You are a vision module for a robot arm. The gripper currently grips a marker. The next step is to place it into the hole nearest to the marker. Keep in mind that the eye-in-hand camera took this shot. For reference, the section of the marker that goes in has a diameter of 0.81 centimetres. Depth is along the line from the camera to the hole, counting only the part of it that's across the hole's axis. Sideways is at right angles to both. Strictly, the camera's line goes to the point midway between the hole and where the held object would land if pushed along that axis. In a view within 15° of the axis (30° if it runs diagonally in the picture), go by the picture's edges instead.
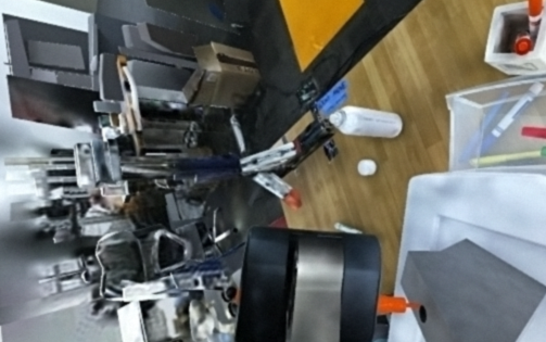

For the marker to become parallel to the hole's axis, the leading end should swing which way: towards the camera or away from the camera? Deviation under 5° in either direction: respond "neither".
neither
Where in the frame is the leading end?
(420, 306)
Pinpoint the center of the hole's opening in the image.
(422, 314)
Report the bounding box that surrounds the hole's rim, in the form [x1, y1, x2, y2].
[419, 305, 426, 323]
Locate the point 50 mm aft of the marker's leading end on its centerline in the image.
(331, 301)
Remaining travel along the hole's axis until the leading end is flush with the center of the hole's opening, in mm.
1 mm
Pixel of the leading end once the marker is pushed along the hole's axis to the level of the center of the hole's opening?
(422, 306)
